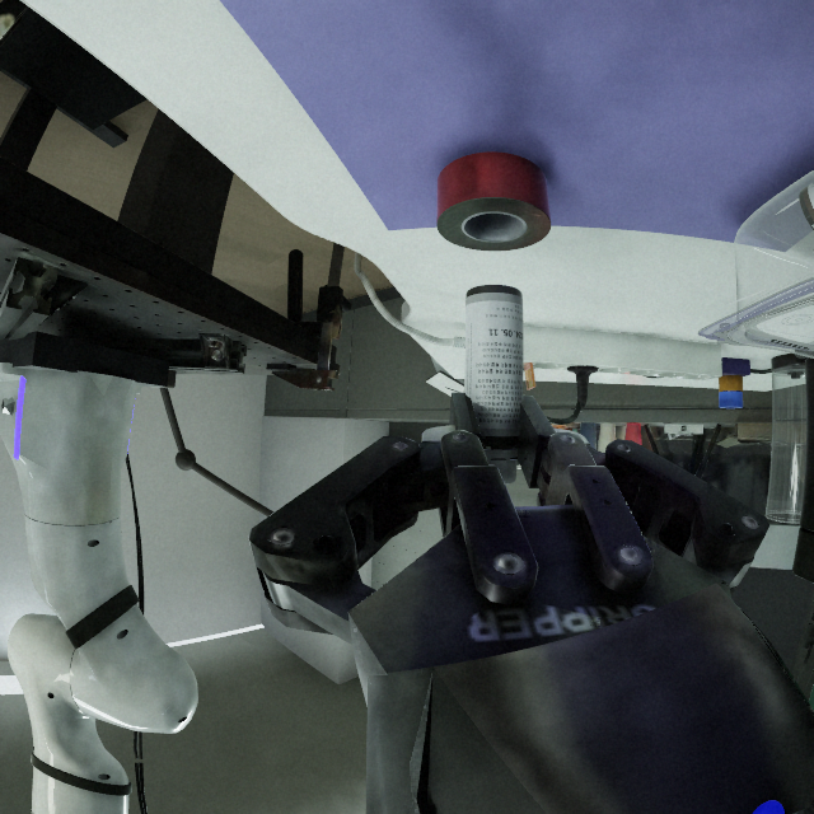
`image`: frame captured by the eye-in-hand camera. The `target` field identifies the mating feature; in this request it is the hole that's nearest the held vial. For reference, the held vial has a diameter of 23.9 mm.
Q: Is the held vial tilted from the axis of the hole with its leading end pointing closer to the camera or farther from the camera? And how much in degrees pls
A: Closer, 4°

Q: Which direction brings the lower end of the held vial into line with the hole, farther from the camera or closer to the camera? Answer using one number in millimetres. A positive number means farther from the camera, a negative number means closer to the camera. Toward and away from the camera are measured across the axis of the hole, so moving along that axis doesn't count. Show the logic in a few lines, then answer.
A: Leading end at [494, 291], hole at [494, 228]
Gap along the axis ≈ 32.7 mm
Pushed straight in, it lands at [493, 223]
Its miss has a component of 5.1 px closer to the camera
Scale that way ≈ 1.05 px/mm
Offset = 5.1 / 1.05 = 4.9 mm
Answer: +4.9

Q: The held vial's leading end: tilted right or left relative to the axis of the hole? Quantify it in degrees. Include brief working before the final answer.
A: Leading end at [494, 291]
50 mm back along its center line: [493, 412]
If it were straight, that would be at [492, 411]
The difference has a component of 0.9 px right
At about 2.48 px/mm, that's 0.9 / 2.48 = 0.4 mm
Its tail end leans asin(0.4 / 50) = 0° that way
Answer: 0°

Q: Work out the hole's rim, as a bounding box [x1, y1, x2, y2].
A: [464, 213, 523, 240]

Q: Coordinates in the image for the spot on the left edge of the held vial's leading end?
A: [466, 291]

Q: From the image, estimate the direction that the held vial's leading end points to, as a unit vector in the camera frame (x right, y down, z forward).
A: [0.03, -1.00, -0.01]

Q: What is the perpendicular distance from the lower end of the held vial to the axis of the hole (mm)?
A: 4.8 mm
